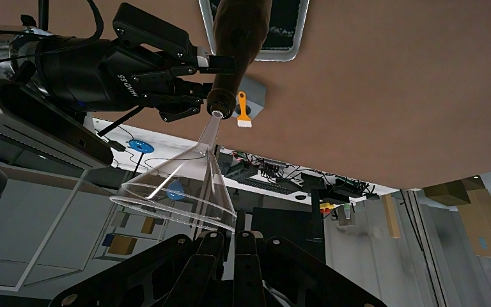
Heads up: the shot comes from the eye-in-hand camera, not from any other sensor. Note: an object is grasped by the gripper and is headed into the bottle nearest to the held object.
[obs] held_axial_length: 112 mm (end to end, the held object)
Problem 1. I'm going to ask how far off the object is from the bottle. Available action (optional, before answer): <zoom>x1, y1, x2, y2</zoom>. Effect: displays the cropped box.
<zoom>170, 70, 270, 170</zoom>
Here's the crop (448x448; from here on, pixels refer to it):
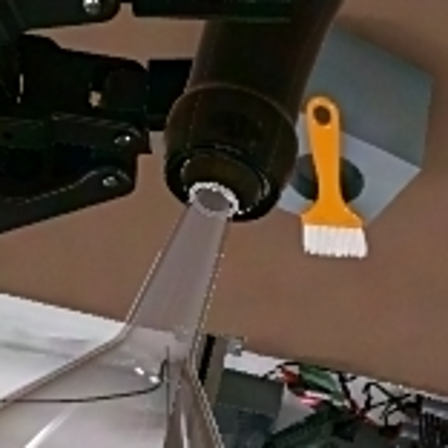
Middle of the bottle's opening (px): (220, 186)
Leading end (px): (214, 198)
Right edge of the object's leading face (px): (238, 207)
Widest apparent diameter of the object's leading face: 52 px
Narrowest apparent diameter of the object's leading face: 30 px
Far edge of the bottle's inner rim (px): (214, 210)
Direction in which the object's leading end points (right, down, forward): [0.22, -0.86, 0.46]
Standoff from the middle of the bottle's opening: 1.7 mm
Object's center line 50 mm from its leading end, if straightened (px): (165, 378)
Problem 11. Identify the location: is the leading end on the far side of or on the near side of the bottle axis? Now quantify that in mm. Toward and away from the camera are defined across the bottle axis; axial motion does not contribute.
Far side, 3.0 mm
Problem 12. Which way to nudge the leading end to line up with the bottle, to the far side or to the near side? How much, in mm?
Near side, 3.0 mm
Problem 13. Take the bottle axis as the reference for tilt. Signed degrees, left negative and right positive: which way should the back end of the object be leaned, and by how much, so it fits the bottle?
+5°
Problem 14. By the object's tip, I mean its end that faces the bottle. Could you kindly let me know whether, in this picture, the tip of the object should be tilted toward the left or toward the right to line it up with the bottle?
The tip should be tilted toward the left.
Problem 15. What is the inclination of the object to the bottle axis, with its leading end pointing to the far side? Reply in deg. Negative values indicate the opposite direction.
0
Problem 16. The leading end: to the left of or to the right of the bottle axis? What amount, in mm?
Left, 0.7 mm
